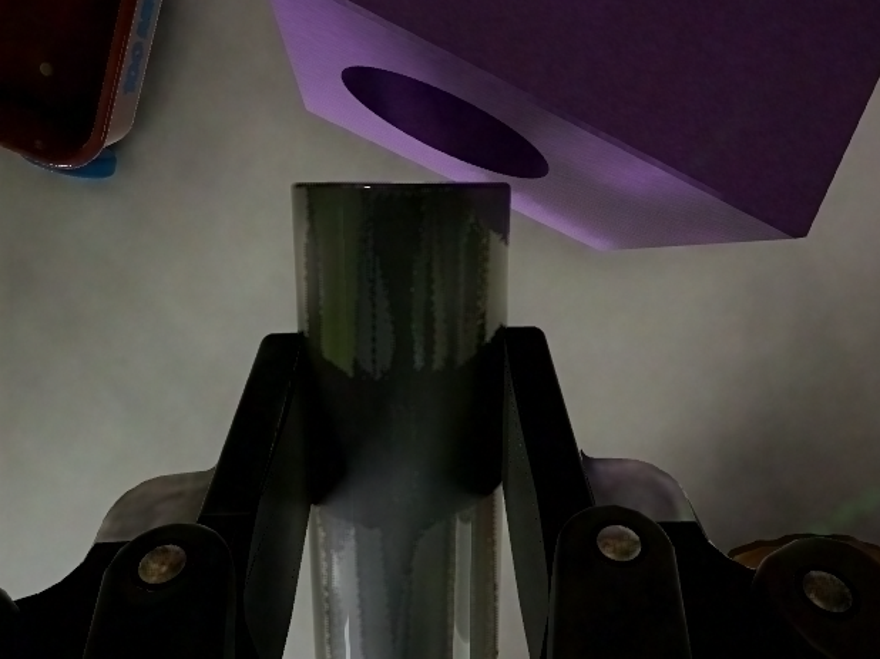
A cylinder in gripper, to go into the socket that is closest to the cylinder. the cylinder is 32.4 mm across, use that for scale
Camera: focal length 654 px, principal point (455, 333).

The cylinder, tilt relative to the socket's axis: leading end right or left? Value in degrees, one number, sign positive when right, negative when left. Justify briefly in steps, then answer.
Leading end at (401, 181)
50 mm back along its center line: (406, 489)
If it were straight, that would be at (269, 486)
The difference has a component of 130.3 px right
At about 6.28 px/mm, that's 130.3 / 6.28 = 20.7 mm
Its tail end leans asin(20.7 / 50) = 24° that way, so its leading end points left
=> -24

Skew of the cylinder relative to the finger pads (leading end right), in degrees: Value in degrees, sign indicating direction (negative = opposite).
0

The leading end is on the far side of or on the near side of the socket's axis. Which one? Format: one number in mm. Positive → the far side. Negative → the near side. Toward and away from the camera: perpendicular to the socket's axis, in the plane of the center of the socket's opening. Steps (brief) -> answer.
Leading end at (401, 181), socket at (445, 127)
Gap along the axis ≈ 10.6 mm
Pushed straight in, it lands at (430, 116)
Its miss has a component of 3.9 px to the near side
Scale that way ≈ 1.65 px/mm
Offset = 3.9 / 1.65 = 2.4 mm
=> -2.4

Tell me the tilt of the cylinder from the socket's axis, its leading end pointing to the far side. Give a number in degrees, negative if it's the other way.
-9

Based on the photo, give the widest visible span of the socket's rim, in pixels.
229

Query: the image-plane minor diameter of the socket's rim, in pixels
56

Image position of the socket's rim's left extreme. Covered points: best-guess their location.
(341, 77)

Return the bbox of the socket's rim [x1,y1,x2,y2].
[341, 66, 549, 178]

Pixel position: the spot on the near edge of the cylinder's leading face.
(407, 183)

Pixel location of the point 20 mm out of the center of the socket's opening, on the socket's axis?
(393, 248)

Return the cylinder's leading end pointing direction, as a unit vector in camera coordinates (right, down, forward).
[0.00, -0.97, -0.23]

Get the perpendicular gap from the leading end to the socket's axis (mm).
3.6
